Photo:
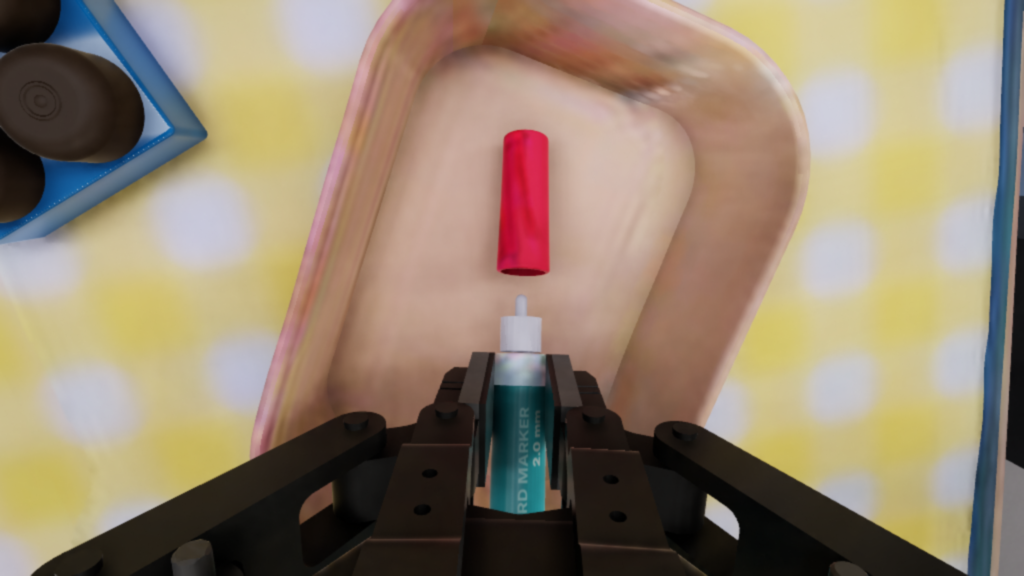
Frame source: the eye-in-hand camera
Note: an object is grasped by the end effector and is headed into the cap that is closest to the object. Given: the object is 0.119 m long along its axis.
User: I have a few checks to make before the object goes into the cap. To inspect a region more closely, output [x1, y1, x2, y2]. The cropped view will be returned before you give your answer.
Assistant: [400, 210, 630, 440]
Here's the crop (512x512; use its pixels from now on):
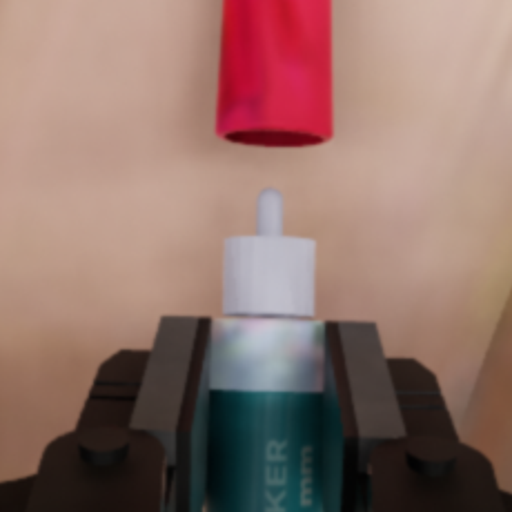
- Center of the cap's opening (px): (273, 137)
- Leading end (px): (270, 187)
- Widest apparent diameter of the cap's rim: 100 px
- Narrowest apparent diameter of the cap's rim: 16 px
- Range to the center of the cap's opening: 16.0 cm
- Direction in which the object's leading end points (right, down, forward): [0.02, -0.99, 0.15]
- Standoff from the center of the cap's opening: 6.7 mm
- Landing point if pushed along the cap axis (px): (271, 139)
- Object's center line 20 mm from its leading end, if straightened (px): (266, 334)
